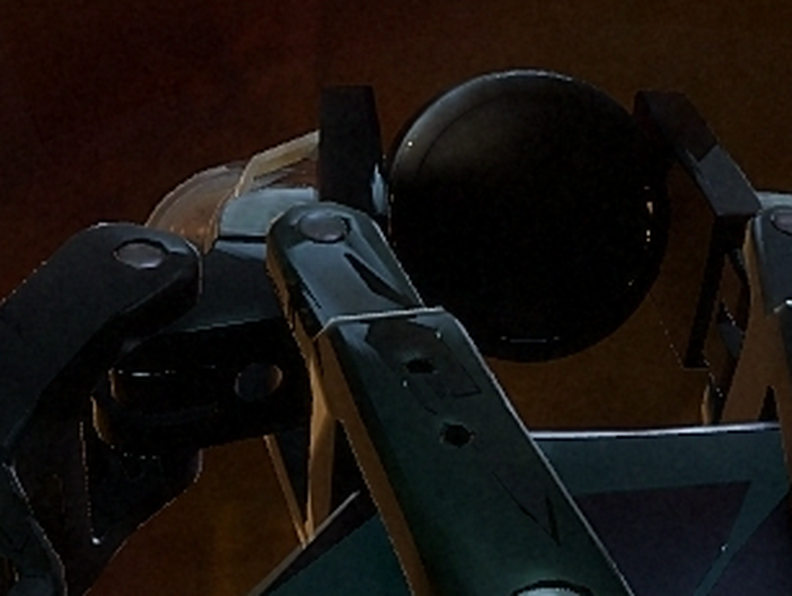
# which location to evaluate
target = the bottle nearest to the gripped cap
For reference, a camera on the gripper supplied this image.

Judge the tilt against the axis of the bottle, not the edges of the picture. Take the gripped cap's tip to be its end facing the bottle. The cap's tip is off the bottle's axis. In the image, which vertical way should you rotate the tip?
Down

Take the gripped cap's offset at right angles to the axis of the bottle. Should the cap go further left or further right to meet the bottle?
left

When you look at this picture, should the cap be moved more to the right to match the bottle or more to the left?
left

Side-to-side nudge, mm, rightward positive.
-19.4 mm

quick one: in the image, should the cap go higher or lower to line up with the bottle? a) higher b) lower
a

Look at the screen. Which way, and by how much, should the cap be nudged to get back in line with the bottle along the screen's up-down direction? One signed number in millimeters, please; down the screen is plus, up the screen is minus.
-1.5 mm

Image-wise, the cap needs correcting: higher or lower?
Higher

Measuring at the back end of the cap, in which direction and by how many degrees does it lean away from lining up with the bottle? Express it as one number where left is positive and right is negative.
+7°

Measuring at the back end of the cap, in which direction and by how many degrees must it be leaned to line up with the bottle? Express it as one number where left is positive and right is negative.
-7°

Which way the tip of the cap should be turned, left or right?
It should be turned to the left.
